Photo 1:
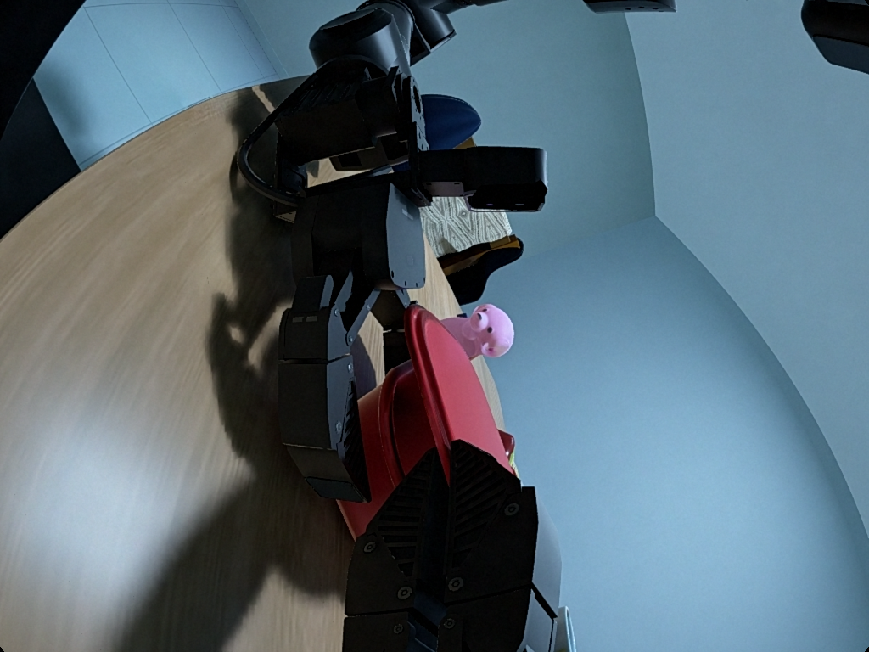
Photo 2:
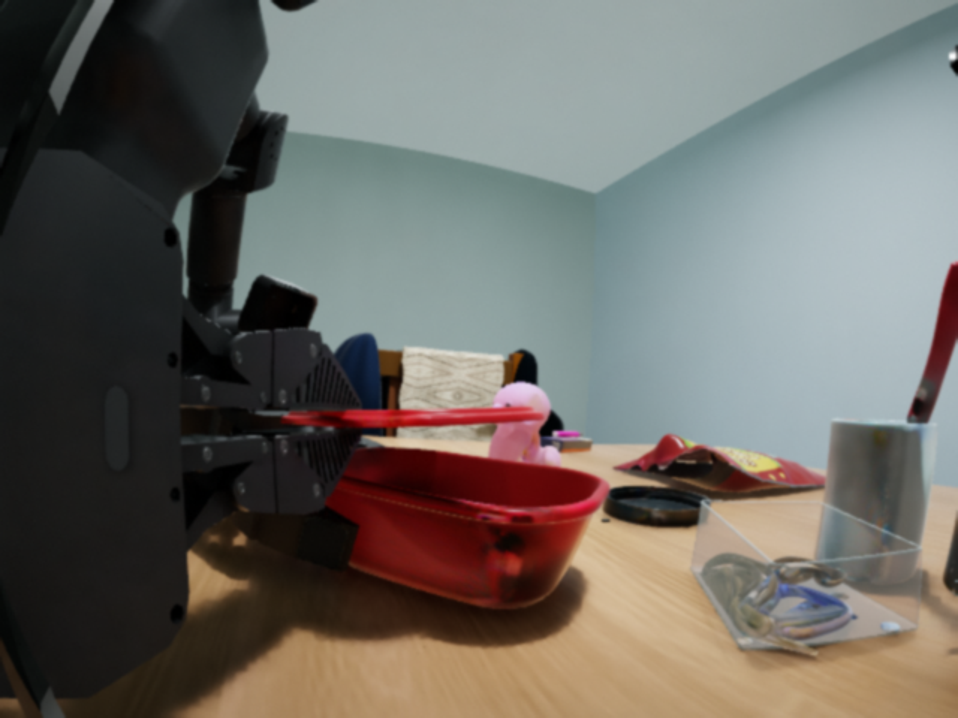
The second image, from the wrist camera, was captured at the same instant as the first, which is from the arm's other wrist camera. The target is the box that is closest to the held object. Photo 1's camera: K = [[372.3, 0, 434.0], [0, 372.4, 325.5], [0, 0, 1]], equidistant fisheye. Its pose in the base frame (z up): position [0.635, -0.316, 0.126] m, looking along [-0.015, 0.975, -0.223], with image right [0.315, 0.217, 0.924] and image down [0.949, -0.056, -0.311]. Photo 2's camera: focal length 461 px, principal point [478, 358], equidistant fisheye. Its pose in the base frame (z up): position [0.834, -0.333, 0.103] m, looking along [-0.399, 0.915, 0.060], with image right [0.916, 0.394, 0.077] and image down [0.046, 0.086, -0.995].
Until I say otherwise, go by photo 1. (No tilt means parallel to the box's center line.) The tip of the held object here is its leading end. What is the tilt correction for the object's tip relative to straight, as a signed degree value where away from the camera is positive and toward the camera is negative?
-2°
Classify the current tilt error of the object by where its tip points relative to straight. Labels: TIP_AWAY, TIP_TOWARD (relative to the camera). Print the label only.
TIP_AWAY
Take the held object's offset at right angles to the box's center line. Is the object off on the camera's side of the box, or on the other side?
the camera's side
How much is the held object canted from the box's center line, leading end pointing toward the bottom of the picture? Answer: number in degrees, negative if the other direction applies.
+6
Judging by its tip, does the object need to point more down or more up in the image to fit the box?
up
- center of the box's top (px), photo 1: [450, 483]
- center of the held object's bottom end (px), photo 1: [469, 435]
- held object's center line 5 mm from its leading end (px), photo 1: [477, 432]
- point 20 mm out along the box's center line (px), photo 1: [481, 477]
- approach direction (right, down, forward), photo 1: [-0.92, 0.31, 0.22]
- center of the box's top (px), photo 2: [456, 470]
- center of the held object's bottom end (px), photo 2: [400, 422]
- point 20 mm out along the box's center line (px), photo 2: [458, 434]
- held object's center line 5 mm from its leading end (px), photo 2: [400, 413]
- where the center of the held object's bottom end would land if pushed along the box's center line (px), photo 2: [398, 464]
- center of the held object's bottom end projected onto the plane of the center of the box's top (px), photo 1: [431, 445]
